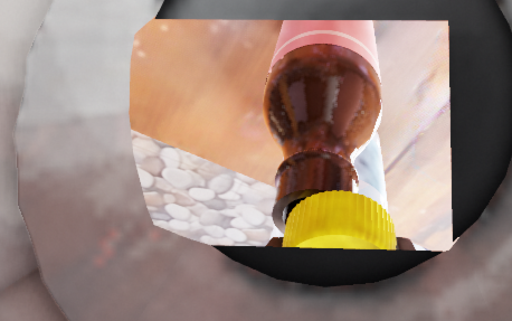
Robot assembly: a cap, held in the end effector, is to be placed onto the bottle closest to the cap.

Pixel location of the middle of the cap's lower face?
[340, 231]
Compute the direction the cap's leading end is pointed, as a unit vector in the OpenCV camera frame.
[0.06, -0.47, 0.88]
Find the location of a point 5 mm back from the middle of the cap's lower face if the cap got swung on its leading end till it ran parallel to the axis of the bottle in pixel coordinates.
[339, 246]
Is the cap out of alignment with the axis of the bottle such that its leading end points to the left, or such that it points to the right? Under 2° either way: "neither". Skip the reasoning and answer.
neither
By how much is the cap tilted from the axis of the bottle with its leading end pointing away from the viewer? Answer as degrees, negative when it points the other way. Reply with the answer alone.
+6
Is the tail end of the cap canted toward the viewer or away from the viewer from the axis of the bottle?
Toward
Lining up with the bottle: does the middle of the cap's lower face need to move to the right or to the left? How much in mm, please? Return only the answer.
Left, 7.6 mm
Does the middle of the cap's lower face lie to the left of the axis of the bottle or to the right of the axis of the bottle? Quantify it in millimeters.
Right, 7.6 mm
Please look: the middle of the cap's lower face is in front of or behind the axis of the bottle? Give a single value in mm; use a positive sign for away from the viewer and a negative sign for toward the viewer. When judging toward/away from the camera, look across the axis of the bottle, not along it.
-0.4
